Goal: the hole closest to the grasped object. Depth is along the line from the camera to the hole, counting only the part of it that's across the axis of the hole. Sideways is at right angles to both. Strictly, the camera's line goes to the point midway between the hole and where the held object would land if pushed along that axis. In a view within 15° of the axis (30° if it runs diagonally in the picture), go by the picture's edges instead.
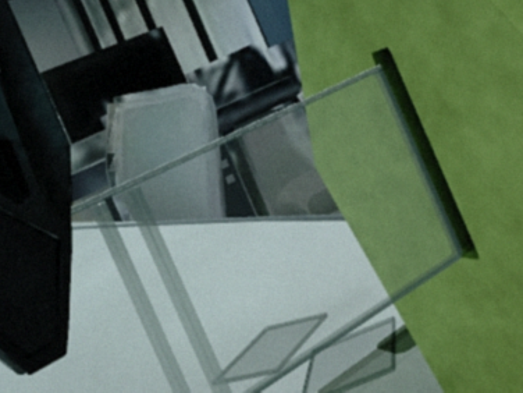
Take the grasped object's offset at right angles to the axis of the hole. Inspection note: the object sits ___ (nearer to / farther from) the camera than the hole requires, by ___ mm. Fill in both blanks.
Nearer to, 2.4 mm

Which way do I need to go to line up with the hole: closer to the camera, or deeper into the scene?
Deeper into the scene.

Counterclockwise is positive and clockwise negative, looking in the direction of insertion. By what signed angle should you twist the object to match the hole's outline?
-2°

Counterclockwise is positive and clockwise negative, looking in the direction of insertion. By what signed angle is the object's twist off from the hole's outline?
+2°
